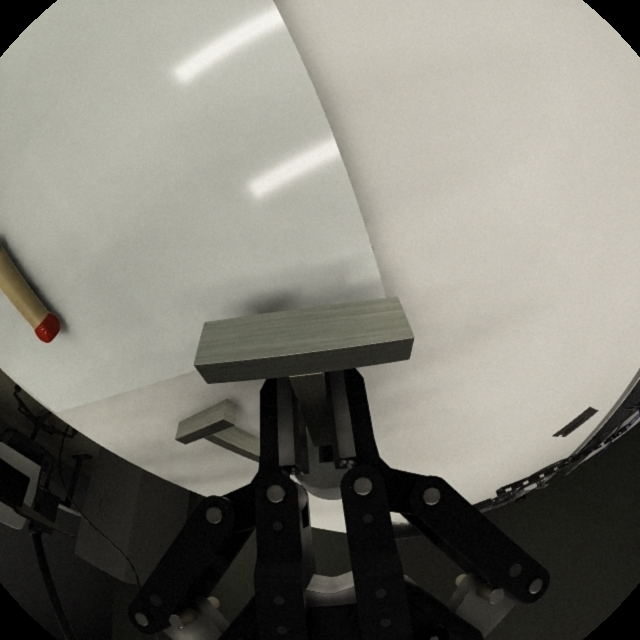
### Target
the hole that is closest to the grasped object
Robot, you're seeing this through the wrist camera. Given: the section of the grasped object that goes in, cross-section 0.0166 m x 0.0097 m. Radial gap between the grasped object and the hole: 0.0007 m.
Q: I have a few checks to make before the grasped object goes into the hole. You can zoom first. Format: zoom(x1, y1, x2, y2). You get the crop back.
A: zoom(230, 330, 400, 500)
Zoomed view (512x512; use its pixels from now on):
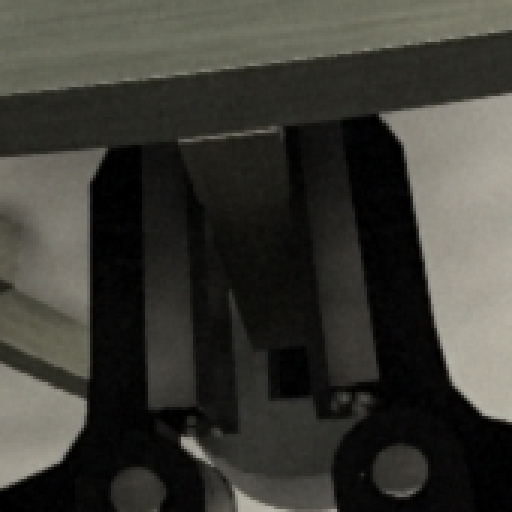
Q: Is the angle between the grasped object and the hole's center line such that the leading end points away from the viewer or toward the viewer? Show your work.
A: Leading end at (280, 300)
50 mm back along its center line: (236, 121)
If it were straight, that would be at (223, 97)
The difference has a component of 26.6 px toward the viewer
At about 6.97 px/mm, that's 26.6 / 6.97 = 3.8 mm
Its back end leans asin(3.8 / 50) = 4° that way, so its leading end points away from the viewer
Answer: Away
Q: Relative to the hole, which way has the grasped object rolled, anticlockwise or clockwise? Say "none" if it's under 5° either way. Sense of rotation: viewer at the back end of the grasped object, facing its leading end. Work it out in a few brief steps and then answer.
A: Across its leading end, its midline runs from (249, 304) to (311, 296)
Matched to the hole, that would run from (249, 303) to (311, 297)
So it's rolled about 2° anticlockwise
Answer: none
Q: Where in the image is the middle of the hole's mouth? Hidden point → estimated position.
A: (297, 351)
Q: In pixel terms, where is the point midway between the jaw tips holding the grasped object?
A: (246, 129)
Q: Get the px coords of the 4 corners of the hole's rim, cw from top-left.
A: (264, 310), (324, 304), (332, 393), (269, 400)
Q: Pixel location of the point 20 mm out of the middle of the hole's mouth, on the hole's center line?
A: (283, 302)
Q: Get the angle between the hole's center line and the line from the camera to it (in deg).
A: 24
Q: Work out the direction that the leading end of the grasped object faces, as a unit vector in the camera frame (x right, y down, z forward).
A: [0.10, 0.70, 0.71]
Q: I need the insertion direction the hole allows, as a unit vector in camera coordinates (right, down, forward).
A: [0.13, 0.74, 0.65]
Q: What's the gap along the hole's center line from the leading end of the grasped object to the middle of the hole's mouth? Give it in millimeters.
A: 22.2 mm
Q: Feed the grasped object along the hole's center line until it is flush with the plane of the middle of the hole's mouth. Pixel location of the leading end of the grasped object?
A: (296, 354)
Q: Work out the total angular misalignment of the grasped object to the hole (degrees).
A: 4
